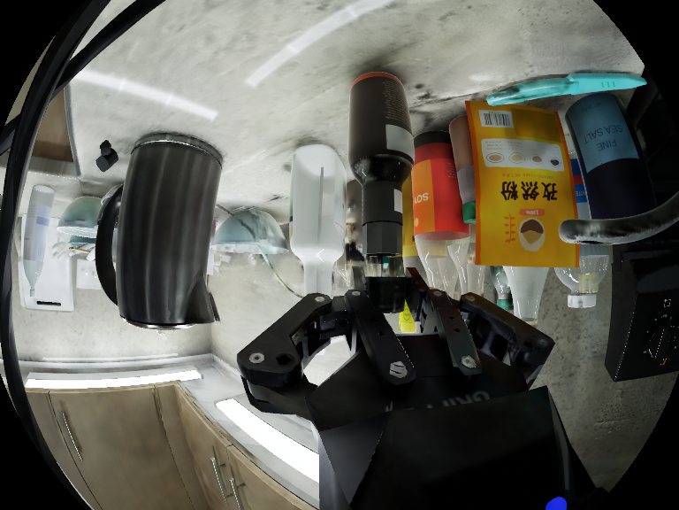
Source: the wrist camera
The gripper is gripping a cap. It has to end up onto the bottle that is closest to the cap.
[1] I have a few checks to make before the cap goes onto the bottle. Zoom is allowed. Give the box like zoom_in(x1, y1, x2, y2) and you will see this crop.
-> zoom_in(310, 220, 410, 320)
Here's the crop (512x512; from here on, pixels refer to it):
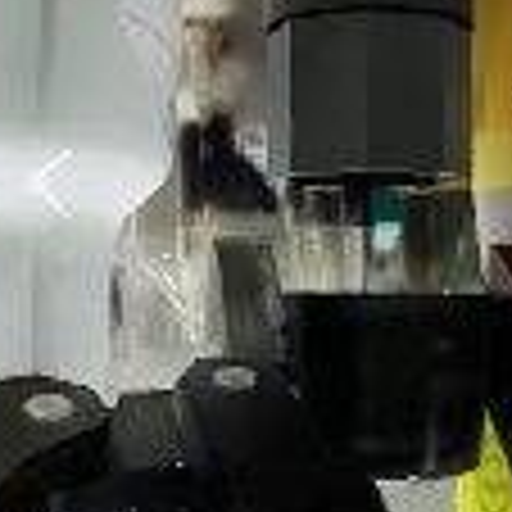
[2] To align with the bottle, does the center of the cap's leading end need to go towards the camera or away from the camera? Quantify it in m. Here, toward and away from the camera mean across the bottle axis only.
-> Unclear from this view: somewhere between 0.018 m towards and 0.010 m away. A closer look or another angle would help.
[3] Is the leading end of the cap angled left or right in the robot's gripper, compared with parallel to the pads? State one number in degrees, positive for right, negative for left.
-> -1
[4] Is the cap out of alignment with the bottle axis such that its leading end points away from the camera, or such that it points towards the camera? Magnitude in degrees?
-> Towards, 1 degree
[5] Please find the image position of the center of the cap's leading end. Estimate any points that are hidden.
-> (369, 291)
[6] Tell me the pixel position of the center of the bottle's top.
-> (370, 180)
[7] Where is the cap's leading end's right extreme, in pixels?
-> (491, 291)
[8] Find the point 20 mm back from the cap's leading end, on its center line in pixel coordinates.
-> (366, 435)
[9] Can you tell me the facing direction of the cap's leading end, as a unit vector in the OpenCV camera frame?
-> [0.01, -1.00, 0.07]
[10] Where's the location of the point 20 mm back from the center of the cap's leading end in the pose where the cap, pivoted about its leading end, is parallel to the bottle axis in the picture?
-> (367, 436)
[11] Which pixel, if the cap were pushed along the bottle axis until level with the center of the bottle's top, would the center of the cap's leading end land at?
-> (369, 180)
